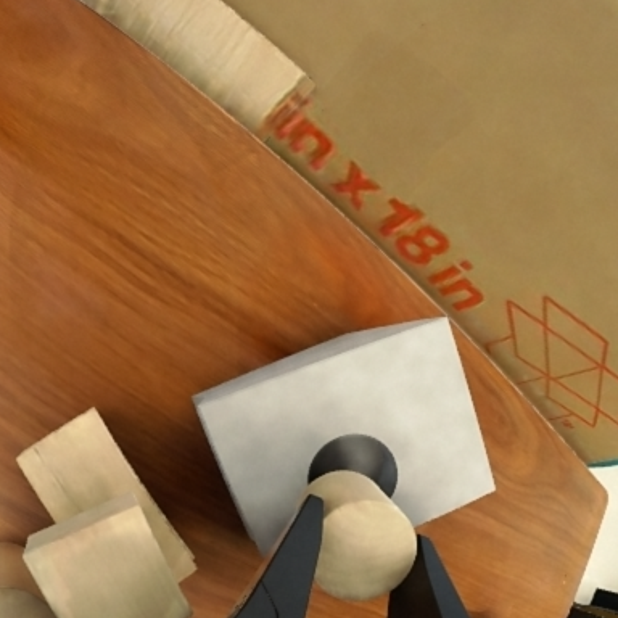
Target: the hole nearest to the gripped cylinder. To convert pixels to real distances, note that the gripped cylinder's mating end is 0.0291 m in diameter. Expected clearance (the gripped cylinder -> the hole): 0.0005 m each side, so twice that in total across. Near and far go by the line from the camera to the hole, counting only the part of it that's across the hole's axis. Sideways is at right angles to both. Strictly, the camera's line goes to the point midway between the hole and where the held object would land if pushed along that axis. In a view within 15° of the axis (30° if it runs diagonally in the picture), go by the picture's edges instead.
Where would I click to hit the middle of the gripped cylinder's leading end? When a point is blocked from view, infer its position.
[341, 514]
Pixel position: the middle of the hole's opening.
[353, 478]
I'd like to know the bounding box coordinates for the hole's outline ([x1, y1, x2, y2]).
[307, 434, 397, 520]
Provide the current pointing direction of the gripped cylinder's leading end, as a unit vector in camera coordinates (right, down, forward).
[-0.26, -0.07, 0.96]
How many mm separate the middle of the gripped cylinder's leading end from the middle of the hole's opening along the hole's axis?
8 mm
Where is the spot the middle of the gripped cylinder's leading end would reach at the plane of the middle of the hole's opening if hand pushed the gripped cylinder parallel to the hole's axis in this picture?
[336, 505]
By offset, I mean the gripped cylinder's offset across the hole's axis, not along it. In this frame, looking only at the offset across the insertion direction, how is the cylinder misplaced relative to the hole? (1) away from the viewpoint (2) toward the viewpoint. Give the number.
1
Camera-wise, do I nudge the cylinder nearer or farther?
nearer
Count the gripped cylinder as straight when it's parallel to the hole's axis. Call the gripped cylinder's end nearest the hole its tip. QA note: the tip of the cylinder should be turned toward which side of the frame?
Right
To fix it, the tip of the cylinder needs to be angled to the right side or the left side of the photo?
It needs to be angled to the right side.
